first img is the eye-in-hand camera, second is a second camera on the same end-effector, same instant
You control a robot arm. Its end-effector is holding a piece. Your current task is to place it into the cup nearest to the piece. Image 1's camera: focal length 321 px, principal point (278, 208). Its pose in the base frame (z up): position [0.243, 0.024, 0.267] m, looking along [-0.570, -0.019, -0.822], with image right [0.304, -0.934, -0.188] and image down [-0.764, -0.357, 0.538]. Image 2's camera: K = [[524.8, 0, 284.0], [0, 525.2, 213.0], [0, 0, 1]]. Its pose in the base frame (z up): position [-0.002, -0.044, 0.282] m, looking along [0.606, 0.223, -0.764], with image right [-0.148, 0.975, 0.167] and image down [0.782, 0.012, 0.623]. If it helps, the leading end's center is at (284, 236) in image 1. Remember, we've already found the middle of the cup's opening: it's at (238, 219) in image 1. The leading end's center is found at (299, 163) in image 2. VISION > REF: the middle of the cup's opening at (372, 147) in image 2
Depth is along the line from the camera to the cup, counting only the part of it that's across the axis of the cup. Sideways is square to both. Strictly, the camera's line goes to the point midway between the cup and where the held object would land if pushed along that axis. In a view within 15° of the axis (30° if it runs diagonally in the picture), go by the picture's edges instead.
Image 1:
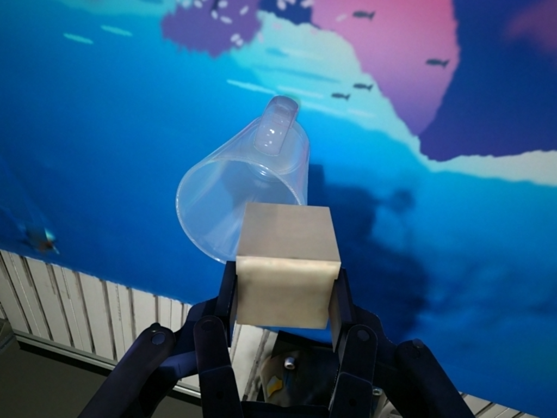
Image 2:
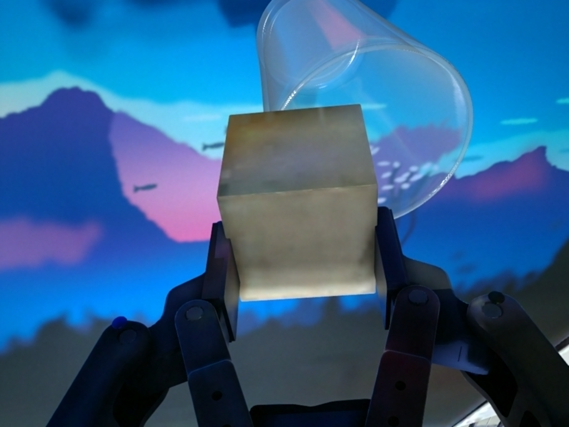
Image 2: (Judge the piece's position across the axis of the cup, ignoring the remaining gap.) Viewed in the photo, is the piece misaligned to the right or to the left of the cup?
Left
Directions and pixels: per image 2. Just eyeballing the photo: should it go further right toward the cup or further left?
It should go further right.
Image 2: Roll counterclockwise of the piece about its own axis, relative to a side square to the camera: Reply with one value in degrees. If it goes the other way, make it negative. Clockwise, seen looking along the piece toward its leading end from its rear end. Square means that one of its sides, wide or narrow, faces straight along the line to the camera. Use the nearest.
3
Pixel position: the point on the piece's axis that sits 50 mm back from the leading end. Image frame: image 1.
(284, 296)
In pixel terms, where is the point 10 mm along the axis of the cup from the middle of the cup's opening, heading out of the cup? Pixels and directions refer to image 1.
(234, 228)
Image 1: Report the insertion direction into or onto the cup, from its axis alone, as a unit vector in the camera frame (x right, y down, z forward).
[0.19, -0.54, 0.82]
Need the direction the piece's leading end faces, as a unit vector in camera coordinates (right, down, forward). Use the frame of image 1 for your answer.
[0.02, -0.55, 0.84]
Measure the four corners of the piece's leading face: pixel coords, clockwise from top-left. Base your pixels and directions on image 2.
(228, 114), (360, 102), (361, 205), (247, 213)
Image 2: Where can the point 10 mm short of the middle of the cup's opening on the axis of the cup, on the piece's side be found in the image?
(379, 160)
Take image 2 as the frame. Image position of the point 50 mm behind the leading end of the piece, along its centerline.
(302, 249)
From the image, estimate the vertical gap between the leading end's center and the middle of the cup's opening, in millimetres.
5.9 mm
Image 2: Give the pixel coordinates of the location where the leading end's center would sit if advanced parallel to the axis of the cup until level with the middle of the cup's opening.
(296, 155)
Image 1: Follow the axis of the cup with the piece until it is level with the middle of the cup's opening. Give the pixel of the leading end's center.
(286, 231)
